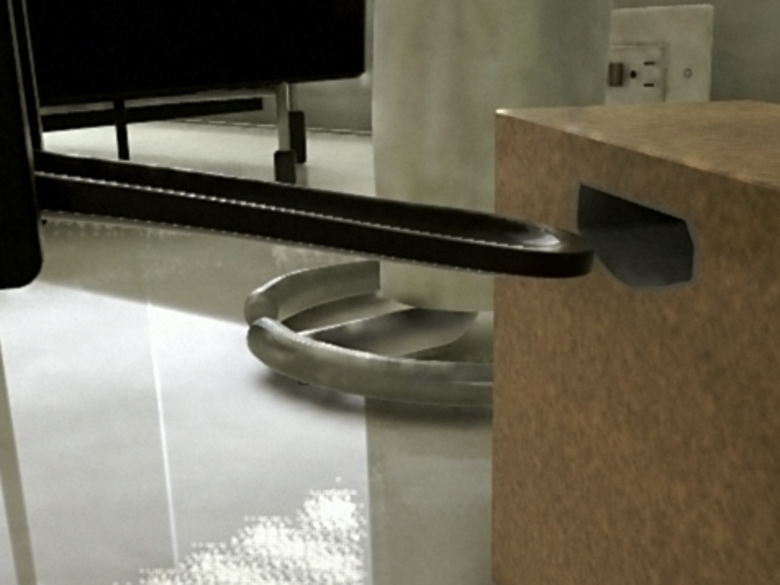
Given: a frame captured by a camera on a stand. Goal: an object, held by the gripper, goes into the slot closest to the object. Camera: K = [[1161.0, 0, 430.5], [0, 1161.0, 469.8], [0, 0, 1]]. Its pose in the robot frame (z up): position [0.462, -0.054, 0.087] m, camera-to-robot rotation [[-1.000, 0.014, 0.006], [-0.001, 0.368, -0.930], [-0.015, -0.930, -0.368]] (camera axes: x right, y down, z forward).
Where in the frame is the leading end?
(584, 249)
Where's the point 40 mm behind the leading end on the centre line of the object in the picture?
(192, 219)
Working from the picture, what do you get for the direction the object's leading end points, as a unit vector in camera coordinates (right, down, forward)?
[0.95, 0.01, 0.30]
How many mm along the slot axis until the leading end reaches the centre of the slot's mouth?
5.5 mm
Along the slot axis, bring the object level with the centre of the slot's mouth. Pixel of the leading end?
(632, 246)
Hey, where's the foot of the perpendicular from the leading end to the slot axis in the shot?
(580, 246)
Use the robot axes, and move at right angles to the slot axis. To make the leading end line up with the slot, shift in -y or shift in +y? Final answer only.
-y
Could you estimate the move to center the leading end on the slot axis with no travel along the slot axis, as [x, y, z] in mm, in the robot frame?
[0.3, -1.0, 0.1]
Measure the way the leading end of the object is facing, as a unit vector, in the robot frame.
[-0.95, -0.28, -0.14]
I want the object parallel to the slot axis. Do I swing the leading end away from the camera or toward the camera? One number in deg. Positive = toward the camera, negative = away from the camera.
2
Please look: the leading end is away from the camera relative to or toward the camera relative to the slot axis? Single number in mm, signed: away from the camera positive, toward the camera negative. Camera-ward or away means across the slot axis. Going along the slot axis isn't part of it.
-1.0
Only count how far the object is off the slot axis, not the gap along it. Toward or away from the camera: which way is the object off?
Toward the camera
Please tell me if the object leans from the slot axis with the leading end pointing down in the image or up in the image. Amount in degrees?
Down, 8 deg
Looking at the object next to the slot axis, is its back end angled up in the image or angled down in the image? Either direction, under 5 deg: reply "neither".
Up
